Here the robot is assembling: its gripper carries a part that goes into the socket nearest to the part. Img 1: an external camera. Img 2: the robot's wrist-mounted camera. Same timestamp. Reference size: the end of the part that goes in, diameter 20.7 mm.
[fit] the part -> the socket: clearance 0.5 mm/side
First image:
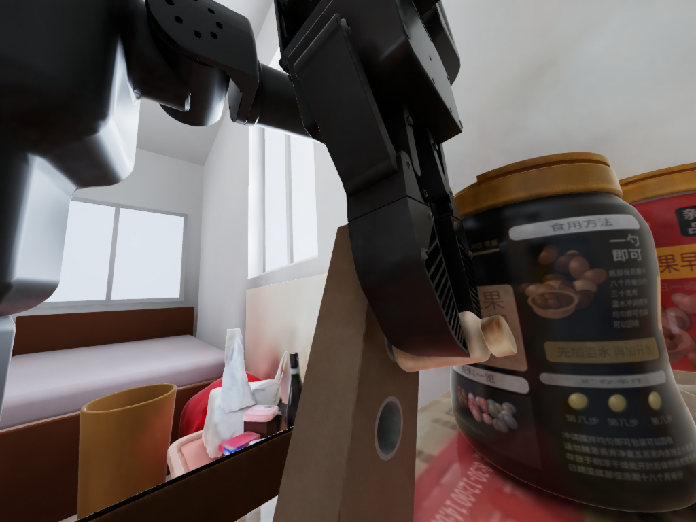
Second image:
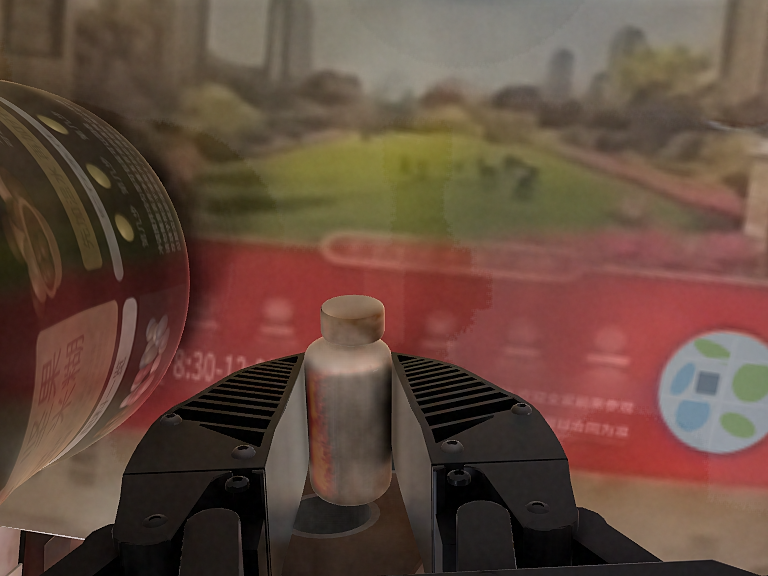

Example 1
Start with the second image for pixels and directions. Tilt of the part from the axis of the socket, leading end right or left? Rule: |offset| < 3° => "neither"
neither
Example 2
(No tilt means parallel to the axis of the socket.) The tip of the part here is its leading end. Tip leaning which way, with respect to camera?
Away from the camera.
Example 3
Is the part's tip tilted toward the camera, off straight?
No.
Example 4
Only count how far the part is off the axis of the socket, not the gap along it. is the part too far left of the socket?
no
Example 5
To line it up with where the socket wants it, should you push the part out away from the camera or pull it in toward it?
Pull in
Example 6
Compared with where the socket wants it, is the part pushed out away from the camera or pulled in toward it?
Pushed out
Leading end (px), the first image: [402, 350]
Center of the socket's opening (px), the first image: [397, 336]
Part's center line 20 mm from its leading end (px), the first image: [439, 343]
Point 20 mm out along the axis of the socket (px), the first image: [433, 338]
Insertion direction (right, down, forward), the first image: [-0.76, 0.15, 0.64]
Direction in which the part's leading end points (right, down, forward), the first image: [-0.70, 0.39, 0.59]
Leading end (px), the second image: [350, 483]
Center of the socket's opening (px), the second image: [327, 513]
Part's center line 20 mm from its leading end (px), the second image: [349, 415]
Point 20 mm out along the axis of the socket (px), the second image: [326, 435]
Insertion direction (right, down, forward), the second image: [0.01, 0.99, 0.12]
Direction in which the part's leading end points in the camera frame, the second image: [0.00, 0.93, 0.37]
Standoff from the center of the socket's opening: 0.6 cm
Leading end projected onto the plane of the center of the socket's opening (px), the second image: [351, 503]
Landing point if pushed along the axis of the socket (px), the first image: [393, 349]
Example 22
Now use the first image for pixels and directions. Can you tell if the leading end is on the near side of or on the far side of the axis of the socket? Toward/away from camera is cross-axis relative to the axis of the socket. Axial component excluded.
Near side
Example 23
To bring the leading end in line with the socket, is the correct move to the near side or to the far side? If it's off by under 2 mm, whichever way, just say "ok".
Far side
